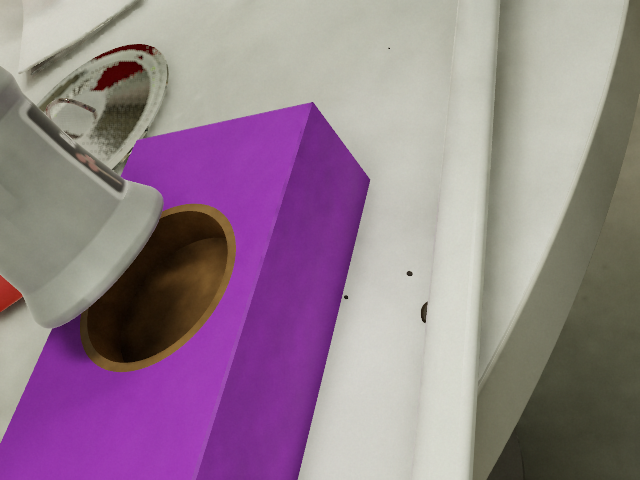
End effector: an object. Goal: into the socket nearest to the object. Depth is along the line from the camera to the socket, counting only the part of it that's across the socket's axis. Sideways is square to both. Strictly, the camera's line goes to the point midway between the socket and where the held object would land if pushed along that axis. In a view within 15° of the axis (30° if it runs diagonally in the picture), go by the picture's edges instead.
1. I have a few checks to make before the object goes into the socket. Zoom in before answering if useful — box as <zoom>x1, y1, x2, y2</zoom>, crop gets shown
<zoom>0, 50, 390, 440</zoom>
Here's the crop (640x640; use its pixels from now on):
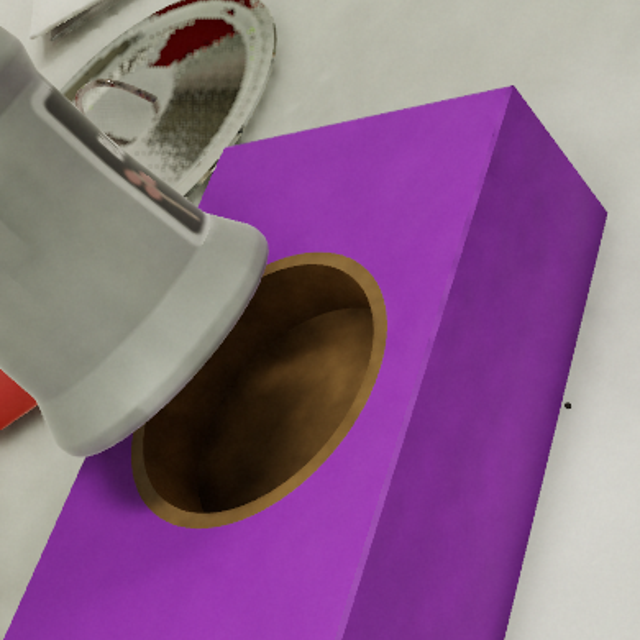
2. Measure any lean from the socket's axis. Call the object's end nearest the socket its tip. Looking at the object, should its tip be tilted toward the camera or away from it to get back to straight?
away
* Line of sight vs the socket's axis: 53°
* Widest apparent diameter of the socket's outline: 291 px
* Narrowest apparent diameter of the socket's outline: 173 px
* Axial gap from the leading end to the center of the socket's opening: 1.2 cm
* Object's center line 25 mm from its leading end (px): (39, 237)
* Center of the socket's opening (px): (254, 382)
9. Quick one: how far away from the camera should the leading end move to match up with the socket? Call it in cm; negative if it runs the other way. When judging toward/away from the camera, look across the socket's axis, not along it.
-0.7
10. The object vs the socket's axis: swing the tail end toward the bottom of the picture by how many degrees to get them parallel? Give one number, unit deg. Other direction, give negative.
2
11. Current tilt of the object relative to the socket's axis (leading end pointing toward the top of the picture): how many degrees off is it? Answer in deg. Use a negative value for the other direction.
-2
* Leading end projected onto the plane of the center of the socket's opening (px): (219, 382)
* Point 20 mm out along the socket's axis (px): (168, 313)
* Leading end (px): (170, 344)
